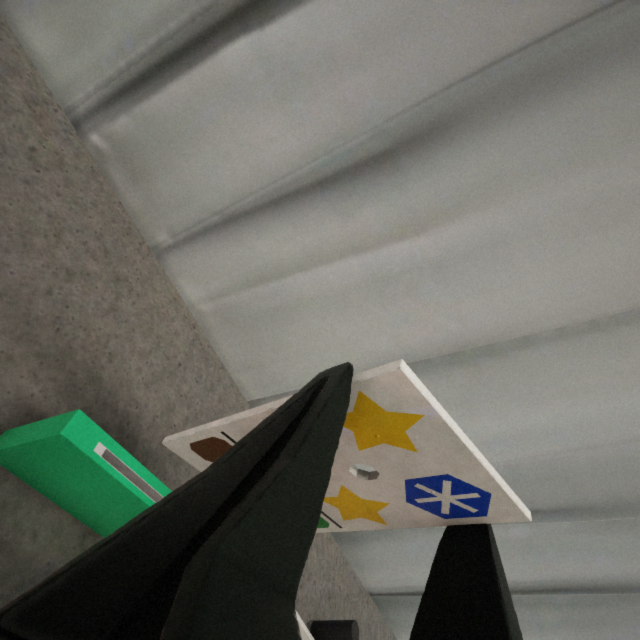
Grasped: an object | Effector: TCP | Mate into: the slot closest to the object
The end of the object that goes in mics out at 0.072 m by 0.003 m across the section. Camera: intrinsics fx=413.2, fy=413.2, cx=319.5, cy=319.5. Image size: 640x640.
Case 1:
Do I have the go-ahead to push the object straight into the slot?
No. Tilt the object's back end 15.5 degrees further from the camera, pivoting on its leading end. Then push it straight in.
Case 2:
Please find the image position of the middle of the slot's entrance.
(161, 501)
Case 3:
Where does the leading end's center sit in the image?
(230, 489)
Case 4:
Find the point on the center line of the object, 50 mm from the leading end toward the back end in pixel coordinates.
(322, 474)
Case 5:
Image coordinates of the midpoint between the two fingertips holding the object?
(407, 442)
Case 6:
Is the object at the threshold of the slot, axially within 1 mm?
No
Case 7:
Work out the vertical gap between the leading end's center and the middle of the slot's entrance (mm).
37.8 mm
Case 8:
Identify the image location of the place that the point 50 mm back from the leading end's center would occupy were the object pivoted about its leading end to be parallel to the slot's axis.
(342, 472)
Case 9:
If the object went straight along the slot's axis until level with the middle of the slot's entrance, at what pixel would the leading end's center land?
(161, 500)
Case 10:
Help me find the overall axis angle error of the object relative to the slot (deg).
15.5 degrees
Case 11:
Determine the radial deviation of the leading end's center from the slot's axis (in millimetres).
0.3 mm
